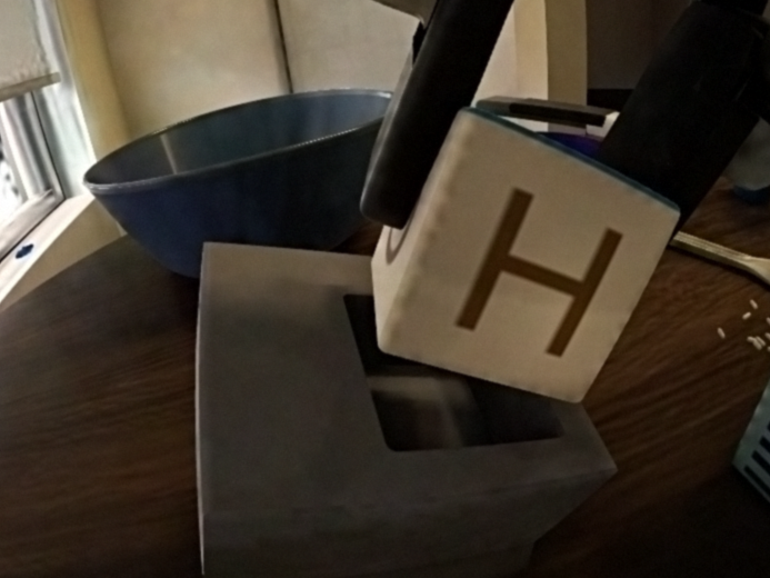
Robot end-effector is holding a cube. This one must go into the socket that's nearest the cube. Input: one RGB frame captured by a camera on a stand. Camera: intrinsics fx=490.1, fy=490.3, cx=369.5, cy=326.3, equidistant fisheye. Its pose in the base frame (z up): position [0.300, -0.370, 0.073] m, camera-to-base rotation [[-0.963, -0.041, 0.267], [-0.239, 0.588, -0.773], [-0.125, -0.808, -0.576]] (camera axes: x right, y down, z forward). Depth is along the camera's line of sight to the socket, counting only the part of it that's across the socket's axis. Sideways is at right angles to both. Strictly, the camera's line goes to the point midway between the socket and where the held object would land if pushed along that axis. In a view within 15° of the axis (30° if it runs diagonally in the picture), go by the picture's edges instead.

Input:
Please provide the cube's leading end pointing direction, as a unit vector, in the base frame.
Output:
[0.38, 0.24, -0.89]
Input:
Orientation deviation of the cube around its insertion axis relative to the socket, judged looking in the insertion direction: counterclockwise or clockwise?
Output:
clockwise
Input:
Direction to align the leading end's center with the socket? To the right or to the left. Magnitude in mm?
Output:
Right, 1.1 mm
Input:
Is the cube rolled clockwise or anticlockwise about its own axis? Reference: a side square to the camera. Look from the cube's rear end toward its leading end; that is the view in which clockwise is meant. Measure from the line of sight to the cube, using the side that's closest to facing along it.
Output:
Anticlockwise
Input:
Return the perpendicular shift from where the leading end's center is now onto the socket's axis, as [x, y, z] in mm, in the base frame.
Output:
[-1.2, -0.8, -0.5]
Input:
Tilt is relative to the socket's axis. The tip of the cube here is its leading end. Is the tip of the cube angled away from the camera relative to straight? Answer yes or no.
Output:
no
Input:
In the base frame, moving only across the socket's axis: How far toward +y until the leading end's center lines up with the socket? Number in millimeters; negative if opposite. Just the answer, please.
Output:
-0.8
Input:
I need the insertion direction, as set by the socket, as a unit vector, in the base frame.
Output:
[0.41, 0.00, -0.91]
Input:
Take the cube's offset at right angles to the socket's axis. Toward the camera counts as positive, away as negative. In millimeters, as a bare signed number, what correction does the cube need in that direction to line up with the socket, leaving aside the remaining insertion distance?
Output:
-1.1
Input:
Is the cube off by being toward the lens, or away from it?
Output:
Toward the lens, 1.1 mm.
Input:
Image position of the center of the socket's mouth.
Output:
(453, 363)
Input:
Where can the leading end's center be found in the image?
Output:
(465, 328)
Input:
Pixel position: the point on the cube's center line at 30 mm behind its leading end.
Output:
(544, 145)
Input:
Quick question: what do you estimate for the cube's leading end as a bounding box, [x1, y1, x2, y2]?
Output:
[368, 265, 581, 408]
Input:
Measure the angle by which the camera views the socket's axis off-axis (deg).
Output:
51°
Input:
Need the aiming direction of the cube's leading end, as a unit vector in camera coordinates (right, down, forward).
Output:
[-0.31, 0.85, 0.43]
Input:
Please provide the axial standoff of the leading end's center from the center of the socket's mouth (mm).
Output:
8.1 mm
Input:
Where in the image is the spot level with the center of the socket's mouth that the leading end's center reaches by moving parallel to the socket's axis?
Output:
(445, 364)
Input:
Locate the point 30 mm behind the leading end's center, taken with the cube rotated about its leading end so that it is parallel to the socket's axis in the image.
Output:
(555, 155)
